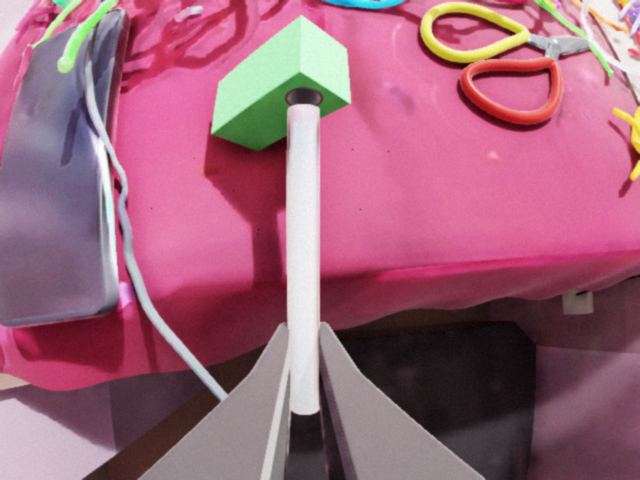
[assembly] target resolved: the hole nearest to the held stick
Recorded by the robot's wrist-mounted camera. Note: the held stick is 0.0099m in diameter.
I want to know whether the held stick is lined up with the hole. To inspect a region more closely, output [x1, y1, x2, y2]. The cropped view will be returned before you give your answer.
[200, 30, 390, 220]
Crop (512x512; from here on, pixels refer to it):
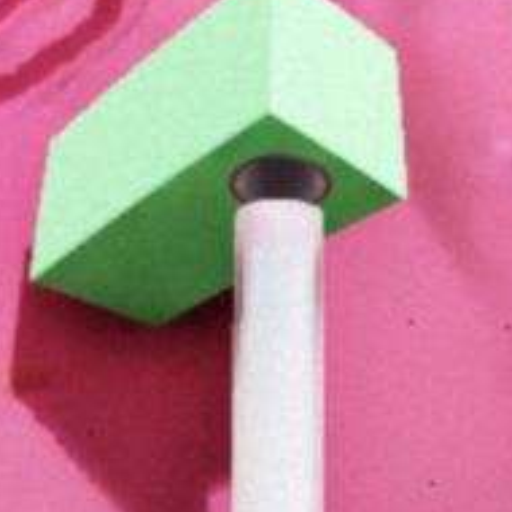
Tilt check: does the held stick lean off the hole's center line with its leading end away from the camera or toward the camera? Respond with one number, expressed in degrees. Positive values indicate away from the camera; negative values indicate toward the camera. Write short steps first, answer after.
If it were straight, the held stick would be seen about 56° from end-on
It's seen about 70° from end-on
Its rear end leans 70 - 56 = 14° away from the camera, so its leading end points toward the camera
So: -14
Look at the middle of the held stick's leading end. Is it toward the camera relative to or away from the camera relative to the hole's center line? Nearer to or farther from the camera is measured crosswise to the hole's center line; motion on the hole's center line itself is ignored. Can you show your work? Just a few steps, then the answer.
Leading end at (279,214), hole at (280,184)
Gap along the axis ≈ 5.6 mm
Pushed straight in, it lands at (279,176)
Its miss has a component of 8.4 px toward the camera
Scale that way ≈ 4.82 px/mm
Offset = 8.4 / 4.82 = 1.7 mm
So: toward
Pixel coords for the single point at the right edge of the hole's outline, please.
(325,185)
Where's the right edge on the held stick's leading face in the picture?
(322,214)
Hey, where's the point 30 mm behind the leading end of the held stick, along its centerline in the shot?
(277,470)
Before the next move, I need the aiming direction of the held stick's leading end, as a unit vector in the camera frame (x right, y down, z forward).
[0.00, -1.00, -0.04]
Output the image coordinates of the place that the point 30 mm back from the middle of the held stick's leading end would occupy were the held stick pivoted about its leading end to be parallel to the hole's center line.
(277,457)
